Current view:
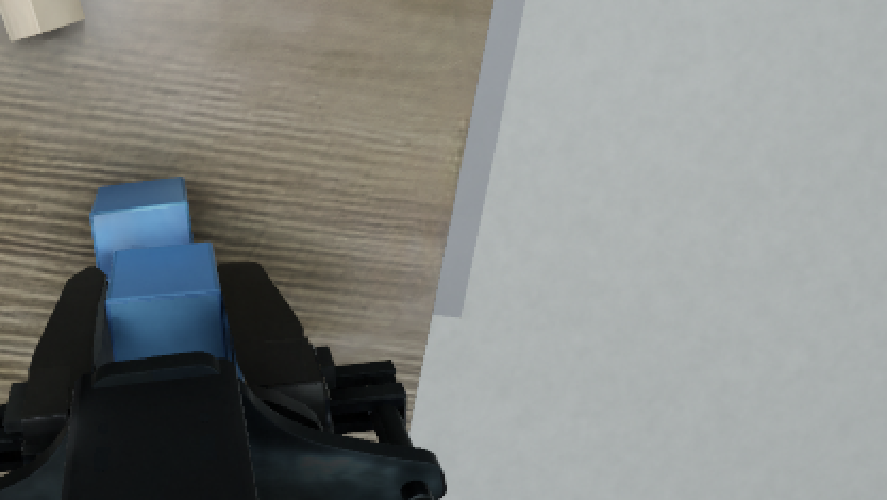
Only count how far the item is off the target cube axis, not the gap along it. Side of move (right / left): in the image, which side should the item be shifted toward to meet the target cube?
Left
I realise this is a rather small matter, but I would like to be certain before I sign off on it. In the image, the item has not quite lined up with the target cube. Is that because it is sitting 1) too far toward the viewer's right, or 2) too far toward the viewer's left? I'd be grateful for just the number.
1
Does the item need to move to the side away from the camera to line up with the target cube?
No
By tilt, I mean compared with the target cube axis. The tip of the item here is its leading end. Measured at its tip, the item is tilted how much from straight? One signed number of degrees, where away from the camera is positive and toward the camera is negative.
-4°
